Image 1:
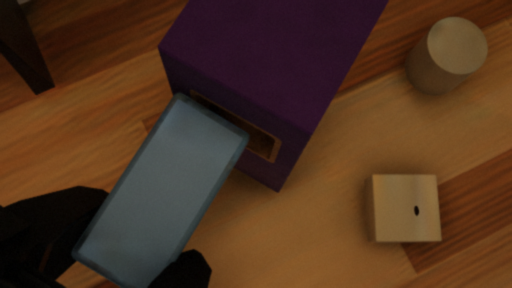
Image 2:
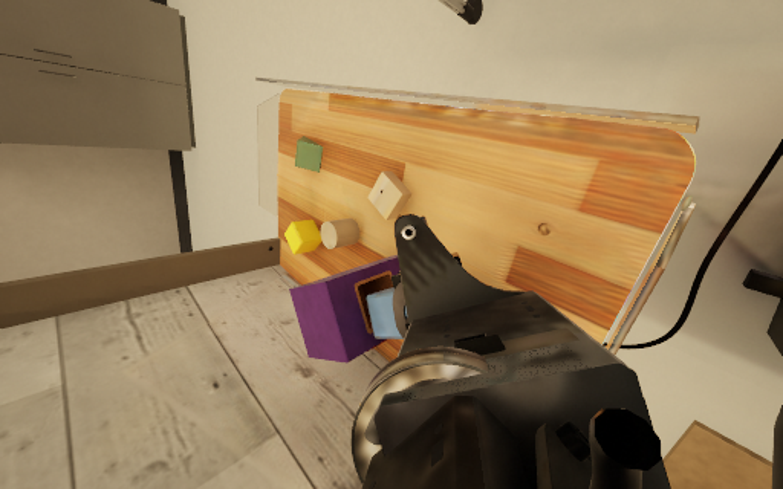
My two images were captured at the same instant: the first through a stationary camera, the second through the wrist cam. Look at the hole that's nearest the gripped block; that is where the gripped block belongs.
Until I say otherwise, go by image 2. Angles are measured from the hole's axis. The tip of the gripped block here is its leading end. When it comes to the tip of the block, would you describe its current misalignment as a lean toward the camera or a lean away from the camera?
Toward

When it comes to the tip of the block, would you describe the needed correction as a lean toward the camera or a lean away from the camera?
Away

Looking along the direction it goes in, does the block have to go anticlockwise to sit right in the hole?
Yes

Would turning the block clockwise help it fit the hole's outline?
No.

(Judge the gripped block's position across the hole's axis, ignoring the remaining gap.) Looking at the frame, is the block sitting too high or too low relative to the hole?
Too low

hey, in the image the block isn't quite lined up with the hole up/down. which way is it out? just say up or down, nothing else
down
